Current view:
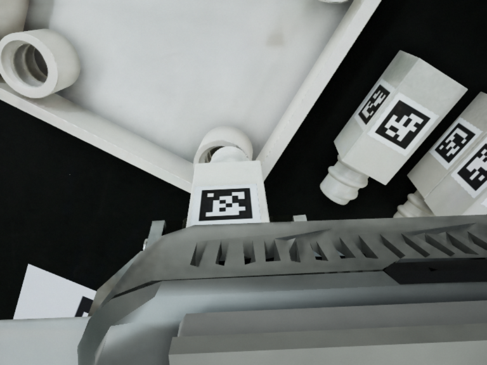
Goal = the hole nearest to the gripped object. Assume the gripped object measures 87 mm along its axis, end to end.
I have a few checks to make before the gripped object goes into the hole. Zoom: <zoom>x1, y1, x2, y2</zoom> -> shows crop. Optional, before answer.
<zoom>170, 120, 300, 250</zoom>
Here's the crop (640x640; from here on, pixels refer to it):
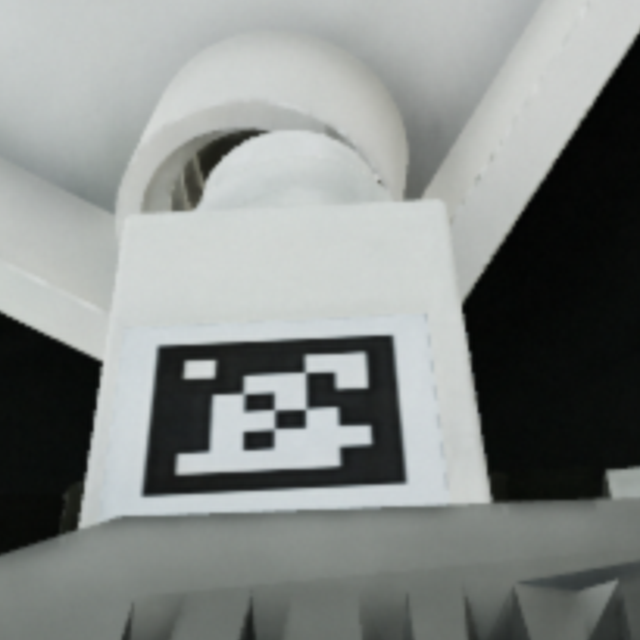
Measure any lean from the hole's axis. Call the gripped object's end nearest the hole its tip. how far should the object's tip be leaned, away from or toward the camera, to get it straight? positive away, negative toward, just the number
+4°
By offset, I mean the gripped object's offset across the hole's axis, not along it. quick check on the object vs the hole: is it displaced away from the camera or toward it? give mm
toward the camera, 5.9 mm
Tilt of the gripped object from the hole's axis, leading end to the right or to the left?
left
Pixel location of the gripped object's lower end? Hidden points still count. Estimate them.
[292, 206]
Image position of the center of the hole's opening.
[247, 224]
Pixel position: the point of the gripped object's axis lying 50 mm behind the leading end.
[295, 495]
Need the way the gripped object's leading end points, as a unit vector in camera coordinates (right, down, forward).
[-0.04, -0.55, 0.83]
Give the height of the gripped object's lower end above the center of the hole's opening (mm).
4.4 mm
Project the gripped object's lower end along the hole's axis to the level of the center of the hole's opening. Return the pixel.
[296, 190]
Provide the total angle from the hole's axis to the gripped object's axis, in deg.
9°
